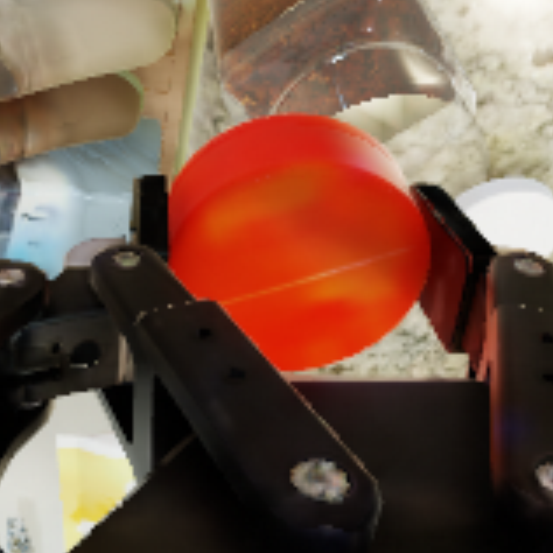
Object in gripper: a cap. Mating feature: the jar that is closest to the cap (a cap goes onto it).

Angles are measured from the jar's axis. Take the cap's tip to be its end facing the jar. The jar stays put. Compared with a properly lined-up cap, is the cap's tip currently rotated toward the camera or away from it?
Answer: The tip is rotated 7.0° away from the camera.
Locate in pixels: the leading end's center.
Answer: [284, 220]
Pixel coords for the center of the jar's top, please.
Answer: [384, 184]
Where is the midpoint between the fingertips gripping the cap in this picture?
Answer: [281, 214]
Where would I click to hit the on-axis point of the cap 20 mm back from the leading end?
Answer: [298, 274]
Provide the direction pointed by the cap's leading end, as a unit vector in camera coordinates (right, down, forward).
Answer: [-0.05, -0.54, 0.84]
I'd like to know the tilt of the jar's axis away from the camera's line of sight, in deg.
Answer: 42.2°
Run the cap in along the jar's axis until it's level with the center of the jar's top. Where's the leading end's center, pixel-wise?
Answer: [279, 195]
